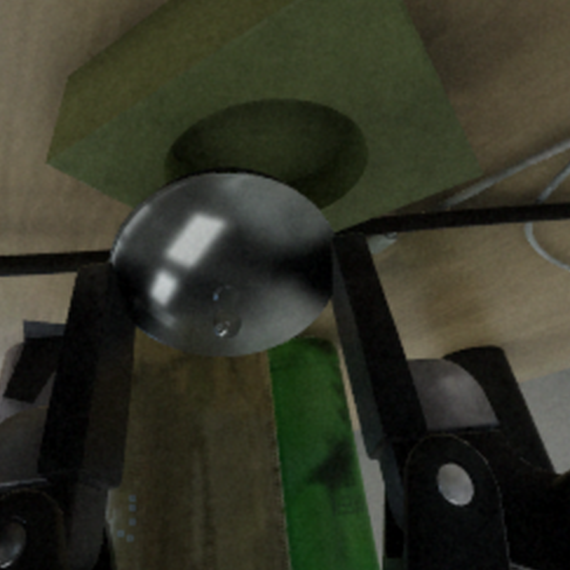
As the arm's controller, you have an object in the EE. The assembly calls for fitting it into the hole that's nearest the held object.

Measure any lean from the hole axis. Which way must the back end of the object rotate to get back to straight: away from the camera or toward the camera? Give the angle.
Away from the camera, 25.8°
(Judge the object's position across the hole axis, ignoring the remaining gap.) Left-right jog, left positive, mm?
-12.3 mm
